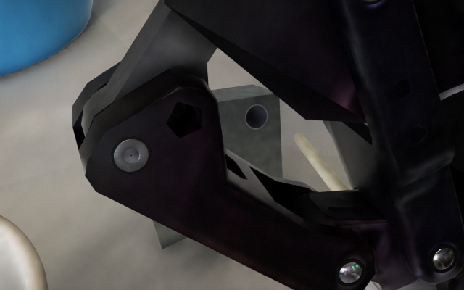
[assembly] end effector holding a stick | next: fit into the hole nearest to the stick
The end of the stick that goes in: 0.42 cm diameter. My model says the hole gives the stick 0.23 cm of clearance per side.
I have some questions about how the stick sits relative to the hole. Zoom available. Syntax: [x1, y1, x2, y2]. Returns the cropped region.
[220, 70, 370, 220]
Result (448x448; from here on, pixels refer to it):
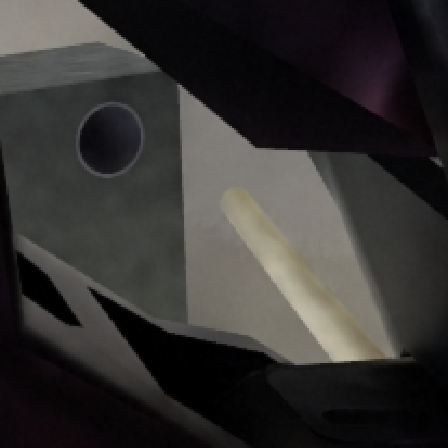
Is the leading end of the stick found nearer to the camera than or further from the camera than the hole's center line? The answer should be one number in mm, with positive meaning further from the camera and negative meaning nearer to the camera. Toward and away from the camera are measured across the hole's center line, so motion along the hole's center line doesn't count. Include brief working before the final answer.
Leading end at [231, 197], hole at [110, 139]
Gap along the axis ≈ 29.2 mm
Pushed straight in, it lands at [114, 151]
Its miss has a component of 8.2 px further from the camera
Scale that way ≈ 6.9 px/mm
Offset = 8.2 / 6.9 = 1.2 mm
Final answer: 1.2
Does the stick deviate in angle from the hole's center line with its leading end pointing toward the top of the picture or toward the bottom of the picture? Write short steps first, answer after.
Leading end at [231, 197]
20 mm back along its center line: [304, 290]
If it were straight, that would be at [326, 235]
The difference has a component of 59.6 px toward the bottom of the picture
At about 9.36 px/mm, that's 59.6 / 9.36 = 6.4 mm
Its back end leans asin(6.4 / 20) = 19° that way, so its leading end points toward the top of the picture
Final answer: Up
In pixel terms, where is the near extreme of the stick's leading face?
[219, 193]
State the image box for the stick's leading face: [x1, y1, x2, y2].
[217, 184, 245, 211]
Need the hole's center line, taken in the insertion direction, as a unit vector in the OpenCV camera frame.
[-0.43, -0.21, 0.88]
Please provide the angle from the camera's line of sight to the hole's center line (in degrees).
30°
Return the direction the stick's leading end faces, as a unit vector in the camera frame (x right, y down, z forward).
[-0.32, -0.50, 0.80]
